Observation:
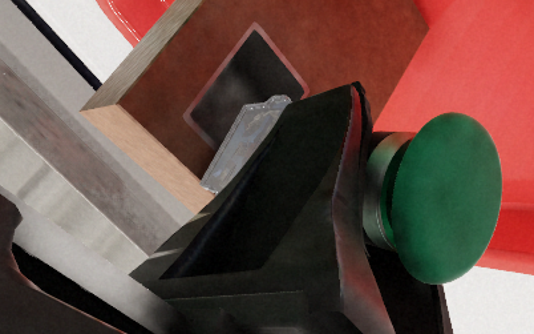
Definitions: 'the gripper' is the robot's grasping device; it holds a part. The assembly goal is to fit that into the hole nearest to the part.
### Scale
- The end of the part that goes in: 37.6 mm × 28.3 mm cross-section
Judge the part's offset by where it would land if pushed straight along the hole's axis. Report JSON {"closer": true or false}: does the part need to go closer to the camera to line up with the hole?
{"closer": false}
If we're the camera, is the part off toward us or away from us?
toward us
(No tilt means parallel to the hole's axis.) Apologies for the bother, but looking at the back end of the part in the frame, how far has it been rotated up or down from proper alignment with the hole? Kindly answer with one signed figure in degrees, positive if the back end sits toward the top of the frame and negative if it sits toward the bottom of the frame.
-4.4°
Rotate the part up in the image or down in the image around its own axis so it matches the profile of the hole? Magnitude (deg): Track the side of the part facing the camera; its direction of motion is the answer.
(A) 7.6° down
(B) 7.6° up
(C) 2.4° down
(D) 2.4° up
B
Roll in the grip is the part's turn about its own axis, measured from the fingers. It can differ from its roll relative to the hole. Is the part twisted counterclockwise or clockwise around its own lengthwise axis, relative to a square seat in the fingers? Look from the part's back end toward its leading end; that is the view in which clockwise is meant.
Counterclockwise
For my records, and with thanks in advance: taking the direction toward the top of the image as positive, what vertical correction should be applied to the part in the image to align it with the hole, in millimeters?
+21.1 mm
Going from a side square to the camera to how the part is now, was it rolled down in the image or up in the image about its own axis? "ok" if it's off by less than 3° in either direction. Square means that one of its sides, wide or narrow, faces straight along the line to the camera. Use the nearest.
Up
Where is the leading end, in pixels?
(251, 167)
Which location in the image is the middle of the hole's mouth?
(251, 102)
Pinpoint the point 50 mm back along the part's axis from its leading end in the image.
(372, 186)
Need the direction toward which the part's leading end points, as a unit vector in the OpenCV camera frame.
[-0.60, -0.10, 0.79]
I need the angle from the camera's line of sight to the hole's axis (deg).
36.8°
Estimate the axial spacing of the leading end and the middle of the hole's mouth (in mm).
1.6 mm
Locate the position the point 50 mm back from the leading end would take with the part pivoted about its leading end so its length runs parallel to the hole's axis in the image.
(370, 171)
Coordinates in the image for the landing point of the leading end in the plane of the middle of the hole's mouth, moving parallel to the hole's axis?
(248, 166)
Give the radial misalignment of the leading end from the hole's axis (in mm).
21.3 mm
